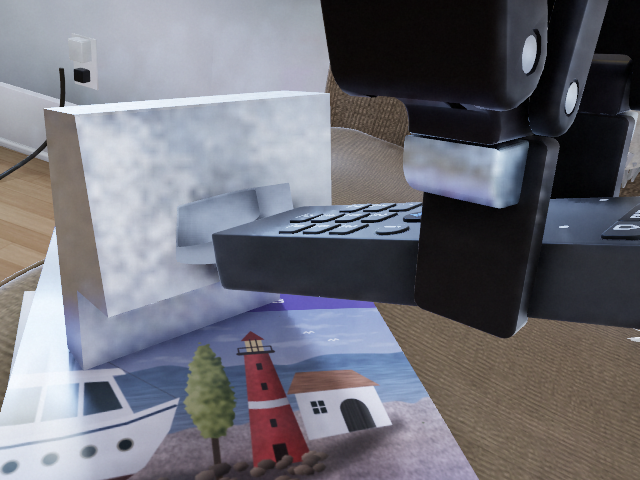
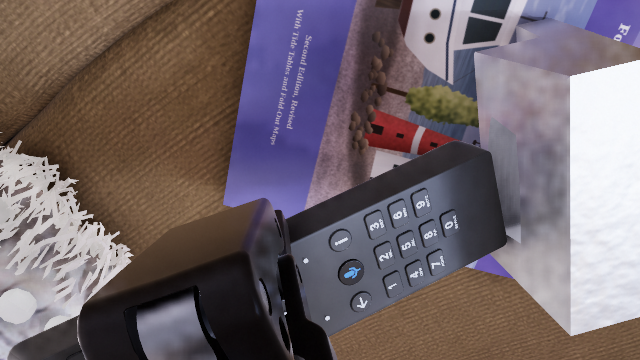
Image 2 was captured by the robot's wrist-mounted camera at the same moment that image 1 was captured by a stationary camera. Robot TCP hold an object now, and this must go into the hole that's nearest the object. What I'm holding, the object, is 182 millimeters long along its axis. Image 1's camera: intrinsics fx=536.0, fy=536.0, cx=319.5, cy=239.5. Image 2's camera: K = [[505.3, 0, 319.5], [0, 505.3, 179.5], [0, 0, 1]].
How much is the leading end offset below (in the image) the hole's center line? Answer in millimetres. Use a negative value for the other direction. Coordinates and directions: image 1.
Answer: 4.8
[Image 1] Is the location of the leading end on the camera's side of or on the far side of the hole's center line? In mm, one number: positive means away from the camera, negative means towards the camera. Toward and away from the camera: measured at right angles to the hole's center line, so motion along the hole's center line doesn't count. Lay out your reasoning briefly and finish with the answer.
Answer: Image 1: leading end at (263, 249), hole at (239, 225)
Image 2: leading end at (484, 189), hole at (503, 181)
Let g be the gap along the axis, d the offset away from image 1's camera, and s the offset downward in image 1
s ≈ 4.8 mm
In image 1 it looks 10.6 mm out along the axis: 0.59 g + 0.81 d - 0.02 s = 10.6
In image 2 it looks 8.0 mm out along the axis: 0.91 g + 0.35 d + 0.21 s = 8.0
Solving: g = 3.6 mm, d = 10.6 mm
Final answer: 10.6
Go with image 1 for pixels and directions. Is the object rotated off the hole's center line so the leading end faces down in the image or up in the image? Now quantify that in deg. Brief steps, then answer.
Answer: Leading end at (263, 249)
50 mm back along its center line: (377, 253)
If it were straight, that would be at (366, 292)
The difference has a component of 40.0 px up in the image
At about 3.51 px/mm, that's 40.0 / 3.51 = 11.4 mm
Its back end leans asin(11.4 / 50) = 13° that way, so its leading end points down in the image
Final answer: Down, 13 degrees
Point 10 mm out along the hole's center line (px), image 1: (256, 231)
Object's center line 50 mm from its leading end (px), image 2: (378, 241)
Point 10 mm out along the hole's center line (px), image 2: (479, 187)
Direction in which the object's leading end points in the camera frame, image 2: [0.89, -0.40, 0.22]
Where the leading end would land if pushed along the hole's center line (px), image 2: (492, 187)
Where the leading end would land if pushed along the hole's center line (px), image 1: (257, 246)
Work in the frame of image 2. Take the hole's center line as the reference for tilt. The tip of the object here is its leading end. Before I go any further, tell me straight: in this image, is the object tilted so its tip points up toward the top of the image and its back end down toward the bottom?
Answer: Yes
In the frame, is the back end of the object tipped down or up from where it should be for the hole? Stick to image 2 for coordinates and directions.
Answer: down
